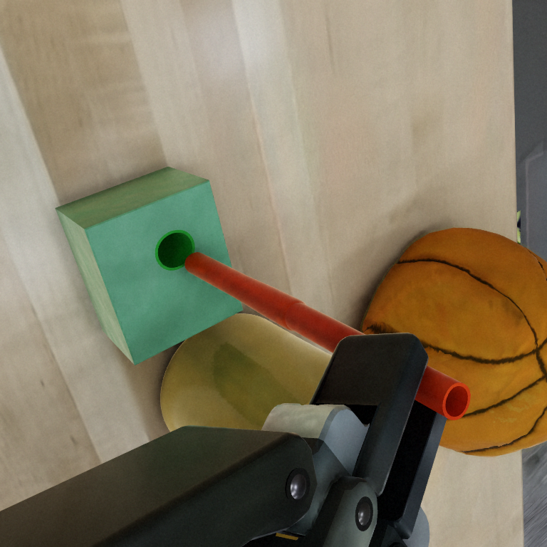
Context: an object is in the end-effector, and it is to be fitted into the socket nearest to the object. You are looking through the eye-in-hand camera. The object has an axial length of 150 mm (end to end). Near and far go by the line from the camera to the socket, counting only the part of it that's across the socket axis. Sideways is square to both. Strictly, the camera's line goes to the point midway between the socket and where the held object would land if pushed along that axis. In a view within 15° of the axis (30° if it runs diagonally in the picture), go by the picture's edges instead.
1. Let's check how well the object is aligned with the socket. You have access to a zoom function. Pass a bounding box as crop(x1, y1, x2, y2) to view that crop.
crop(140, 210, 250, 320)
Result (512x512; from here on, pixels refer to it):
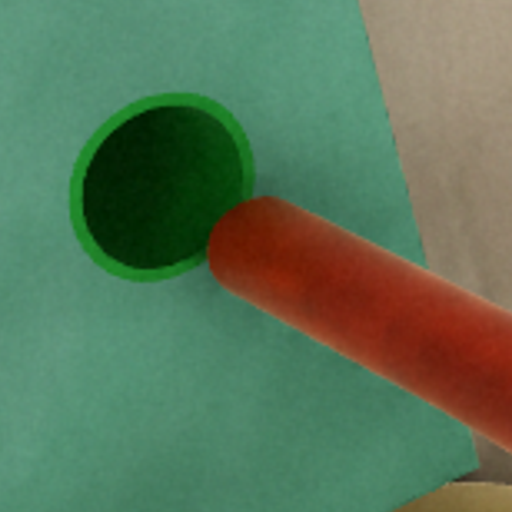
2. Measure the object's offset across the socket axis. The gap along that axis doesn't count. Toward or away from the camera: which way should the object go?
Toward the camera
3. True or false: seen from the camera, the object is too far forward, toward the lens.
False
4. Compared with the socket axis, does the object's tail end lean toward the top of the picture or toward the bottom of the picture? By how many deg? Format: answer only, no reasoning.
1° up
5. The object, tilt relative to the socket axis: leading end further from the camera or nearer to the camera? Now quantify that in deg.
6° further
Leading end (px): [258, 246]
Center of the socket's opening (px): [163, 187]
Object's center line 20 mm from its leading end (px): [346, 293]
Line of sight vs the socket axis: 29°
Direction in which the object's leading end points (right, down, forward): [-0.48, -0.21, 0.85]
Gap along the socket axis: 3.4 mm
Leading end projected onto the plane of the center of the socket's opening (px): [242, 236]
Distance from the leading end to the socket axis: 9.6 mm
